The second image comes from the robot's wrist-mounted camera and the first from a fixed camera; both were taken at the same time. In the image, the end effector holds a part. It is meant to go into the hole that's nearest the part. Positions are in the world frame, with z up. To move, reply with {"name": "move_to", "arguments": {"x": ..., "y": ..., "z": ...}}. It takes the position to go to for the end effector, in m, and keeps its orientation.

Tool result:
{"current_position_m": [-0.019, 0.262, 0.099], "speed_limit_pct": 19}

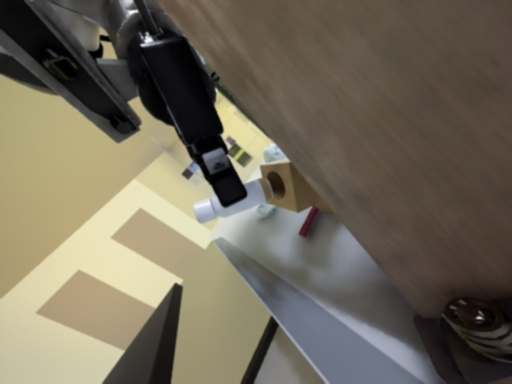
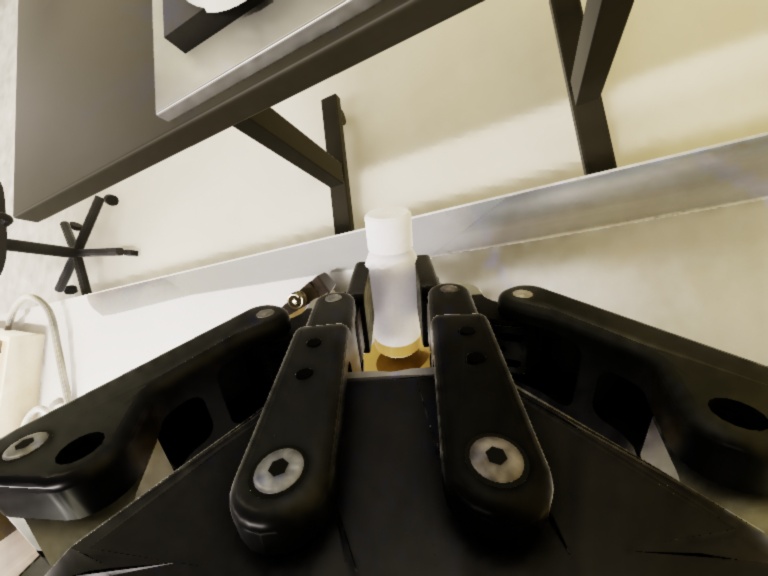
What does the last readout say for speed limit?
19%
